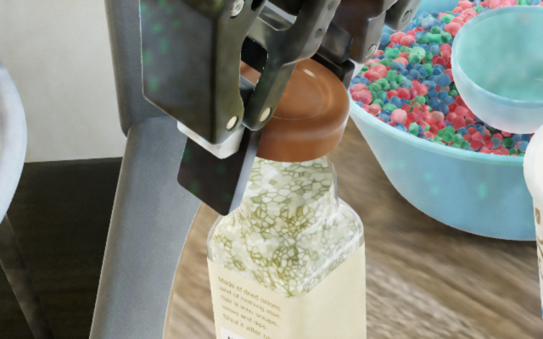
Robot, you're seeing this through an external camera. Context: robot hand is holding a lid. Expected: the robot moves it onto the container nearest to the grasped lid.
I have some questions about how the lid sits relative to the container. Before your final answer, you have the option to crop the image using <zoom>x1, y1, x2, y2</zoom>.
<zoom>140, 20, 390, 270</zoom>
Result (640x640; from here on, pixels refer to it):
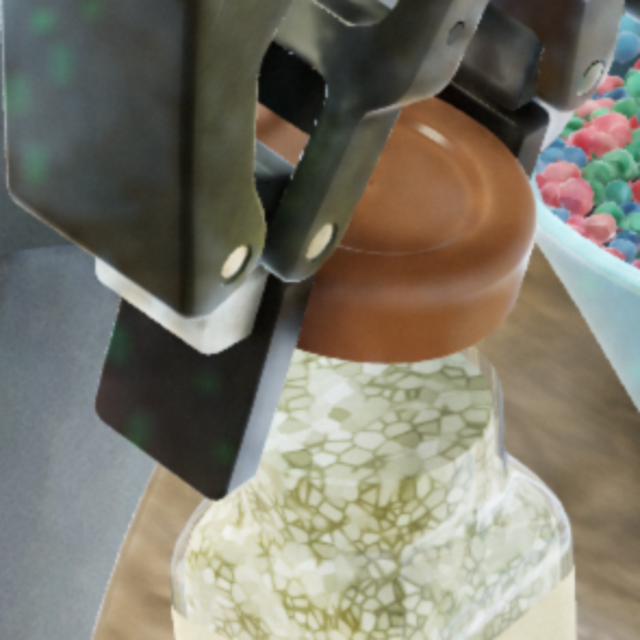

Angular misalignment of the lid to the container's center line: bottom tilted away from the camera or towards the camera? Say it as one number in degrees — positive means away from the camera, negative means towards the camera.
+4

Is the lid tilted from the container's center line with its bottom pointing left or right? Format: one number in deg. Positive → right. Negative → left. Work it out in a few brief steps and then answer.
Bottom at (344, 249)
10 mm back along its center line: (360, 185)
If it were straight, that would be at (340, 181)
The difference has a component of 20.3 px right
At about 8.17 px/mm, that's 20.3 / 8.17 = 2.5 mm
Its upper end leans asin(2.5 / 10) = 14° that way, so its bottom points left
So: -14

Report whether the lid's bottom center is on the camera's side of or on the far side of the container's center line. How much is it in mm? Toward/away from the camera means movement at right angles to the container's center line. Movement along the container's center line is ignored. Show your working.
Bottom at (344, 249), container at (362, 398)
Gap along the axis ≈ 28.6 mm
Pushed straight on, it lands at (357, 434)
Its miss has a component of 35.9 px towards the camera
Scale that way ≈ 4.55 px/mm
Offset = 35.9 / 4.55 = 7.9 mm
So: Camera's side, 7.9 mm
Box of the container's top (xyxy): [224, 316, 502, 483]
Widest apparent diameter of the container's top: 279 px
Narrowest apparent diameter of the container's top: 165 px
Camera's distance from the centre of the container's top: 47.3 cm
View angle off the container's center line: 54°
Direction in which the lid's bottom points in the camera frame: [-0.19, 0.76, 0.62]
